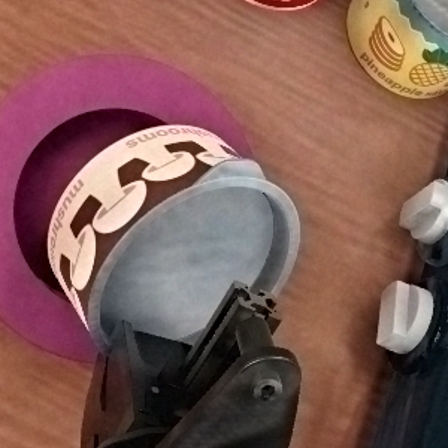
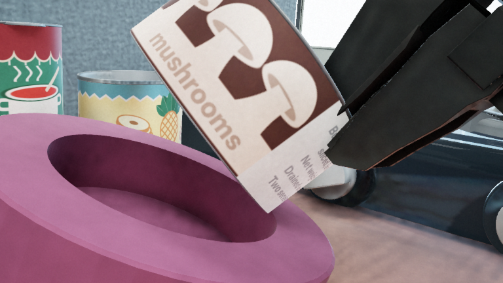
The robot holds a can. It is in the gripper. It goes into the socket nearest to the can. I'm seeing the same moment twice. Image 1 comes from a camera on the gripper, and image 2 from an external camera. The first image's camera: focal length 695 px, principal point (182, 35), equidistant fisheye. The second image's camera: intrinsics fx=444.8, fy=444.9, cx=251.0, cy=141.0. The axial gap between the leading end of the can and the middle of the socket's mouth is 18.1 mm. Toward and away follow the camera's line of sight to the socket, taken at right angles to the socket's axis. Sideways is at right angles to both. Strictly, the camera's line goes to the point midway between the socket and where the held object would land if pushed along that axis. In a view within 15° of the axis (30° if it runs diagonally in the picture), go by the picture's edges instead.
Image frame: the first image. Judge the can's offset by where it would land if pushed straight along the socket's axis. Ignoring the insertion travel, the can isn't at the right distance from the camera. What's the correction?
Bring it closer to the camera.

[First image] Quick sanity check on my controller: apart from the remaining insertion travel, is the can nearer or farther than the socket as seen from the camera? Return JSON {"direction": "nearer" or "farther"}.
{"direction": "farther"}

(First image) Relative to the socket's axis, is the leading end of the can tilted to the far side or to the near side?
near side

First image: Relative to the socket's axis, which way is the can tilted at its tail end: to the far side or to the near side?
far side

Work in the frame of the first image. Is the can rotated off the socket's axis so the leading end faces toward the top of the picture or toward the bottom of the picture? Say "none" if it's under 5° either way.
up
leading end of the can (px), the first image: (147, 219)
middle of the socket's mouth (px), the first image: (117, 211)
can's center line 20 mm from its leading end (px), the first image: (180, 257)
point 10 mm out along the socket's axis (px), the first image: (125, 214)
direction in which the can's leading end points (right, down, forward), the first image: [-0.50, -0.34, 0.80]
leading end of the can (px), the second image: (199, 124)
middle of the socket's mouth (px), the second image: (169, 181)
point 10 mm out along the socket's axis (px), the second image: (181, 150)
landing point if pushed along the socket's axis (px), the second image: (178, 179)
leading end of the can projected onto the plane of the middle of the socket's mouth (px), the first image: (132, 214)

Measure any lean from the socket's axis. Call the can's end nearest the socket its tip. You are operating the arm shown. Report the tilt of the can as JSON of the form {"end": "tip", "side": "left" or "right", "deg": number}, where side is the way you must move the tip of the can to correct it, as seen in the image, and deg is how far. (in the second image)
{"end": "tip", "side": "right", "deg": 31}

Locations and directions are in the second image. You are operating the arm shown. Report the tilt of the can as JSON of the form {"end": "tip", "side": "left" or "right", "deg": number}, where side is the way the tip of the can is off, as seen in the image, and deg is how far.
{"end": "tip", "side": "left", "deg": 31}
